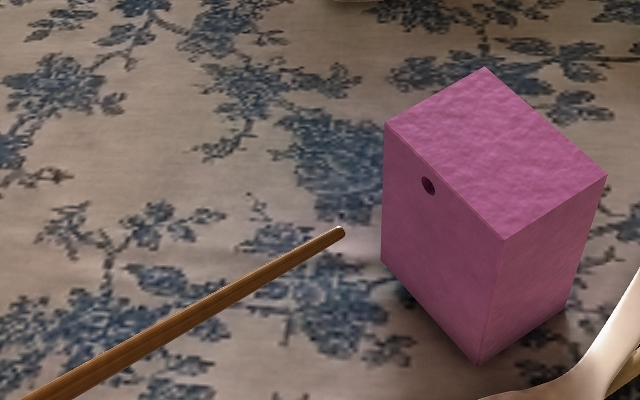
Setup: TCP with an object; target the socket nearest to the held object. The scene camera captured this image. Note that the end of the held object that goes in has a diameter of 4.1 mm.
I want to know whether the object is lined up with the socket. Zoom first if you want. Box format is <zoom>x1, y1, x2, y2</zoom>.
<zoom>220, 90, 490, 360</zoom>
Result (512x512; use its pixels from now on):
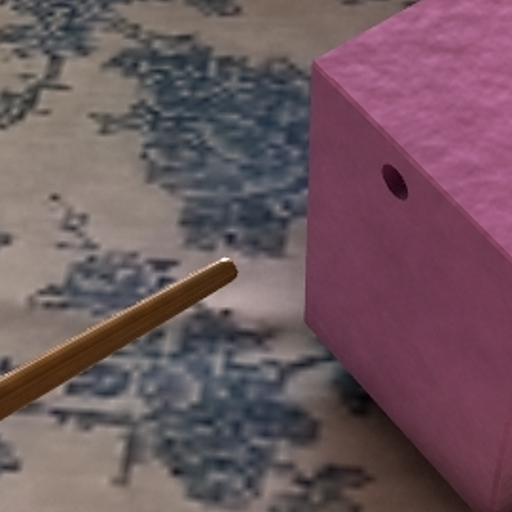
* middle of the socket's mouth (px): (395, 182)
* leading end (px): (233, 266)
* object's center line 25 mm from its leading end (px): (49, 371)
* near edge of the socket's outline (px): (402, 177)
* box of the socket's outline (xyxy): [382, 163, 408, 200]
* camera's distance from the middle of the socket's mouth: 23.2 cm
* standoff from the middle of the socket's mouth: 24.8 mm

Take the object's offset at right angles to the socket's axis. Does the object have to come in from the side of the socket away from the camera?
No

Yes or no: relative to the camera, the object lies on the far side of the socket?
No

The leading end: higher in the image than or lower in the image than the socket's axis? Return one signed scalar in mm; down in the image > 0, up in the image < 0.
-1.3

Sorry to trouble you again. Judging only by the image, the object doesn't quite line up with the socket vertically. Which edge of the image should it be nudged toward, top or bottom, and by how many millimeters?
Bottom, 1.3 mm

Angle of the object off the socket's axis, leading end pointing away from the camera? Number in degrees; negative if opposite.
-8
